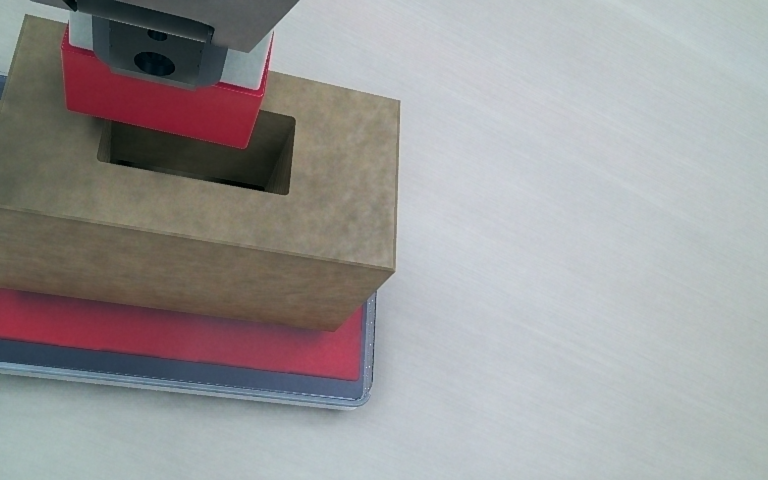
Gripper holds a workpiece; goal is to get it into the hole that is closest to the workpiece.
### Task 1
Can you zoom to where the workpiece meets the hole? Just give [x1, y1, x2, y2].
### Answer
[0, 0, 450, 450]
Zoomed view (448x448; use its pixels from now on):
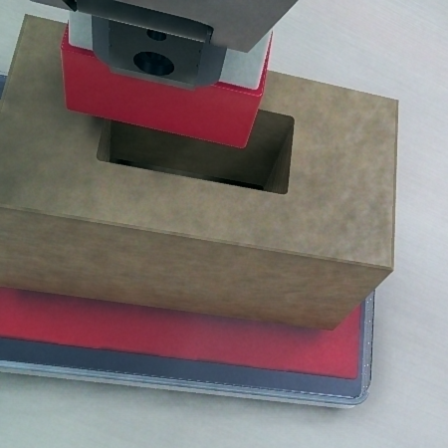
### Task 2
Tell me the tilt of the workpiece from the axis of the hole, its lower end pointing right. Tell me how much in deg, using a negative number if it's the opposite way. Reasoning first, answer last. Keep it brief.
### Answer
Lower end at (165, 96)
10 mm back along its center line: (168, 71)
If it were straight, that would be at (169, 71)
The difference has a component of 0.6 px left
At about 5.0 px/mm, that's 0.6 / 5.0 = 0.1 mm
Its back end leans asin(0.1 / 10) = 1° that way, so its lower end points right
So: 1
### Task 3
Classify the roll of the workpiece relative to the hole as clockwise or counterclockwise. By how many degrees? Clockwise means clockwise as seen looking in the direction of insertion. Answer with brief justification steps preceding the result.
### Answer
Across its lower end, its midline runs from (74, 75) to (250, 116)
Matched to the hole, that would run from (73, 78) to (250, 114)
So it's rolled about 2° clockwise
So: 2 degrees clockwise
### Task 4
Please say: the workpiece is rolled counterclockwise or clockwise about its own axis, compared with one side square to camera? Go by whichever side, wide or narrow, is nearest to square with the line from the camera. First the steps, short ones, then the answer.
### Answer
Across its lower end, its midline runs from (74, 75) to (250, 116)
Square to the camera, that would run from (73, 81) to (251, 111)
So it's rolled about 4° clockwise
So: clockwise
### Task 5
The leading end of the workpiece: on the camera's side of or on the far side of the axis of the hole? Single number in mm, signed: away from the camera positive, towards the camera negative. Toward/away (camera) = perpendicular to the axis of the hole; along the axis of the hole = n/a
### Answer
4.7
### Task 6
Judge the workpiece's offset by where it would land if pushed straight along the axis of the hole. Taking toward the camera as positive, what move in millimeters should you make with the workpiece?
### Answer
4.7 mm
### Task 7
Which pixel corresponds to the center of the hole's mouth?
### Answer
(201, 137)
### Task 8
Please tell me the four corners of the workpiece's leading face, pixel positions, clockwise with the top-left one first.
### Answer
(83, 43), (255, 85), (245, 149), (64, 109)
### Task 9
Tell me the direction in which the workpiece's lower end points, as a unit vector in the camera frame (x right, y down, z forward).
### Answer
[-0.32, 0.37, 0.87]
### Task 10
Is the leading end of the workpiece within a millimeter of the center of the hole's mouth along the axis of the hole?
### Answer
no
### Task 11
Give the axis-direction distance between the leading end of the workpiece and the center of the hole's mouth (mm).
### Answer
5.8
